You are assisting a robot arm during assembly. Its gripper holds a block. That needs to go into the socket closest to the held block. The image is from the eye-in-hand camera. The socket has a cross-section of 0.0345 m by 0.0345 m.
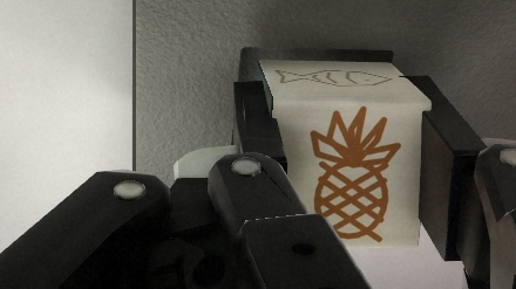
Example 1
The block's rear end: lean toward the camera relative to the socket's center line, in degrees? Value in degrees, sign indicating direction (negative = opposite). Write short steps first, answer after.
If it were straight, the block would be seen about 42° from end-on
It's seen about 20° from end-on
Its rear end leans 42 - 20 = 22° toward the camera, so its leading end points away from the camera
Answer: 22
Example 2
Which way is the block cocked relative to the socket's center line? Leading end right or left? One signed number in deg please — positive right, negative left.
-5
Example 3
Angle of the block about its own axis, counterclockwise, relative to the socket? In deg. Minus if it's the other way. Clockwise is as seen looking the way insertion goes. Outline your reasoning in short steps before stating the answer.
Across its leading end, its midline runs from [254, 123] to [386, 126]
Matched to the socket, that would run from [254, 123] to [386, 126]
So it's rolled about 0°
Answer: 0
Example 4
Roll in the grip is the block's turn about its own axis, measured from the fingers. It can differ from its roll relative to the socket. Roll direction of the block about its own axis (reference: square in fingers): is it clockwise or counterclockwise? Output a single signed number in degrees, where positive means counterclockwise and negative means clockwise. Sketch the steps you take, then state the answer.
Across its leading end, its midline runs from [254, 123] to [386, 126]
Square in the fingers, that would run from [254, 125] to [386, 124]
So it's rolled about 2° clockwise
Answer: -2
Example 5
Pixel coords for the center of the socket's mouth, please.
[308, 108]
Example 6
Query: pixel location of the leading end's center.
[320, 125]
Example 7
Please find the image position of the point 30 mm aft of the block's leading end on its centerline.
[347, 173]
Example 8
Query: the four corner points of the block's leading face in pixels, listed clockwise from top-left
[256, 58], [391, 61], [381, 188], [251, 186]
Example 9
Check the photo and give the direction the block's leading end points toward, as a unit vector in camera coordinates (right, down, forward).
[-0.04, -0.20, 0.98]
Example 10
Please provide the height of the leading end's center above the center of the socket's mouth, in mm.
6.5 mm
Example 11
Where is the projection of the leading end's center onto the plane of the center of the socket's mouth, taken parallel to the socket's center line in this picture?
[316, 106]
